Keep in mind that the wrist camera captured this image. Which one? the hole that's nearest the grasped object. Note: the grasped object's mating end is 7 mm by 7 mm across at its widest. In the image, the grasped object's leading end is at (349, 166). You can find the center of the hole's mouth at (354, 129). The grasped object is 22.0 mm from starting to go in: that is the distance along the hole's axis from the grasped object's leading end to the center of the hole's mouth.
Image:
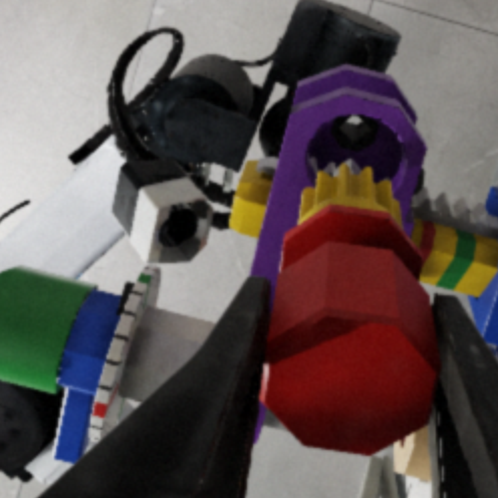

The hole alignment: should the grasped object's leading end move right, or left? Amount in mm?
1.9 mm right
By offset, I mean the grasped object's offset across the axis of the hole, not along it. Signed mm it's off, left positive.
1.9 mm
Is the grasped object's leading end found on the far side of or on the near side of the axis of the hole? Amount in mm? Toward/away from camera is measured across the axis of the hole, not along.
4.3 mm to the far side
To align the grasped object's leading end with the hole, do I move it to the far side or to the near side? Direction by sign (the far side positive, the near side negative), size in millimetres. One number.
-4.3
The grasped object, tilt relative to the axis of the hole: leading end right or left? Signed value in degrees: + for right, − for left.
0
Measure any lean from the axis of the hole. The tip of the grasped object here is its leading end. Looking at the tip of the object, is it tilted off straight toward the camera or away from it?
Toward
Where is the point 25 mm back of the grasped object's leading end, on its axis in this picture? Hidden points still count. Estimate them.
(349, 212)
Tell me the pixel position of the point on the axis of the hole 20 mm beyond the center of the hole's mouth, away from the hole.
(355, 151)
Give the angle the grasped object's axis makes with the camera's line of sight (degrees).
28
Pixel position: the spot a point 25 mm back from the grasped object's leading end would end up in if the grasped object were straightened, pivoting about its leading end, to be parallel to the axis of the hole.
(350, 203)
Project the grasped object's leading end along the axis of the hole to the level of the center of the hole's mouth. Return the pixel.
(349, 141)
